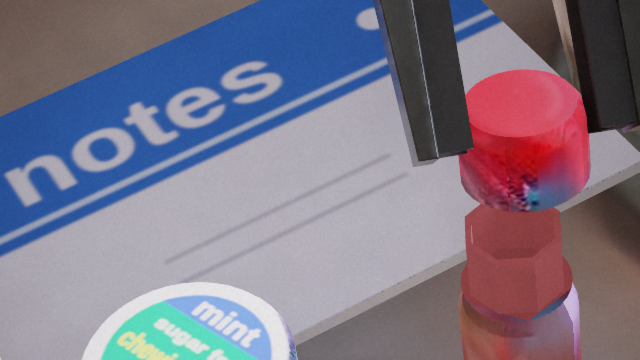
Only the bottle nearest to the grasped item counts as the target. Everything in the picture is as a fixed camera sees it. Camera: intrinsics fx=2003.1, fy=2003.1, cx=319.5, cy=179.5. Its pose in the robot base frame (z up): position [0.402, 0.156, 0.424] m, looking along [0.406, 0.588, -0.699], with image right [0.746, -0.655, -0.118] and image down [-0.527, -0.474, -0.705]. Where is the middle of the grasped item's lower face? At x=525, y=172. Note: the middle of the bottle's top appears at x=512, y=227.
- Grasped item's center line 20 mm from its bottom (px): x=519, y=100
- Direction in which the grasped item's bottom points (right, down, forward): [0.12, 0.78, 0.61]
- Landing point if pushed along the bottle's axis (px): x=529, y=237
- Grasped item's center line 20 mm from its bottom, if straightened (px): x=521, y=107
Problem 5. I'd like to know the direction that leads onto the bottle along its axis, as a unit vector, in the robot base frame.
[0.00, 0.00, -1.00]
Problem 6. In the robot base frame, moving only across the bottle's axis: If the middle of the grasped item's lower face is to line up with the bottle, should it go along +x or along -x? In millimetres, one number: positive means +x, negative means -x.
-0.5
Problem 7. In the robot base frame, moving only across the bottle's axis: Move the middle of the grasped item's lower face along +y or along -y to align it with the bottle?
+y
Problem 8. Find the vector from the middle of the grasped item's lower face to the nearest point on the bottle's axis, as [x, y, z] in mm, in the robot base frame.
[-0.5, 5.0, 0.0]
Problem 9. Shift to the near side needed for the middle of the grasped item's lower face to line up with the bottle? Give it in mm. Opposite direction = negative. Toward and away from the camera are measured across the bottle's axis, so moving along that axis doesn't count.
-3.4
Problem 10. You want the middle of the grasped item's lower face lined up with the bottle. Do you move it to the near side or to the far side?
Far side
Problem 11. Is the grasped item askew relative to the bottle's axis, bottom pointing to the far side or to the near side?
Near side
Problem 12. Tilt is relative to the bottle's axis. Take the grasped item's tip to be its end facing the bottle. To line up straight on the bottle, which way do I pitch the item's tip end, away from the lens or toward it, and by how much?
Away from the lens, 6.9°
